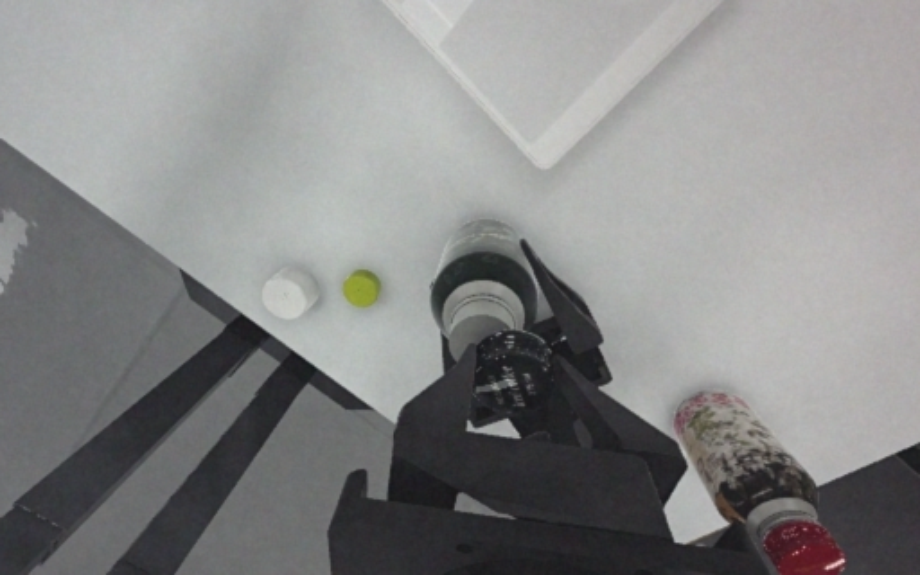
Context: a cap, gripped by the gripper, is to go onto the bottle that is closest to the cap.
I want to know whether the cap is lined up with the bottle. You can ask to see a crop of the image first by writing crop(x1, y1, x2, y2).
crop(400, 220, 630, 450)
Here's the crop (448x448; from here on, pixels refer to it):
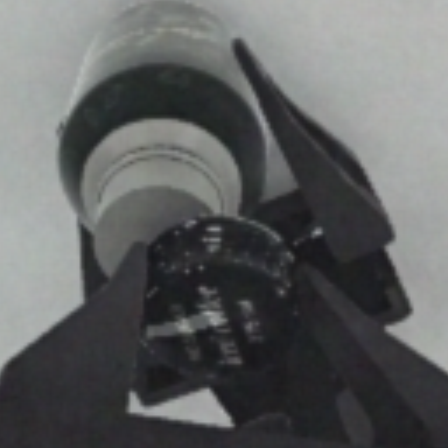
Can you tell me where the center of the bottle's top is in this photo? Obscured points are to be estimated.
(158, 244)
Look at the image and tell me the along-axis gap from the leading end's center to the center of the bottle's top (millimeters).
4.3 mm
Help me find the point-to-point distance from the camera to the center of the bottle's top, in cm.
19.9 cm
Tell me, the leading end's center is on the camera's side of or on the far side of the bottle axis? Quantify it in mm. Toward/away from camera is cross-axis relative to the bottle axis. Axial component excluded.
far side, 4.7 mm
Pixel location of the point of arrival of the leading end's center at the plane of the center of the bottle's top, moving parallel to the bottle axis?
(214, 260)
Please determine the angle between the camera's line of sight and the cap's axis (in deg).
43.9 deg
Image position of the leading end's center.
(215, 269)
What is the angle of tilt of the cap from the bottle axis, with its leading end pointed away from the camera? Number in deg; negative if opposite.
-9.6
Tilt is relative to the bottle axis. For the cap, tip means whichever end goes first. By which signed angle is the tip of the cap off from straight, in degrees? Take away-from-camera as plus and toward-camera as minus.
-9.6°
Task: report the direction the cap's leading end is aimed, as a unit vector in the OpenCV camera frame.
[0.07, -0.56, 0.83]
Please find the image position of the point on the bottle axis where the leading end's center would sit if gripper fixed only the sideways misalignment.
(158, 253)
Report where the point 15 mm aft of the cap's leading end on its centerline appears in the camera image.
(217, 314)
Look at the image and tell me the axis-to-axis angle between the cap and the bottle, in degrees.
9.6 deg
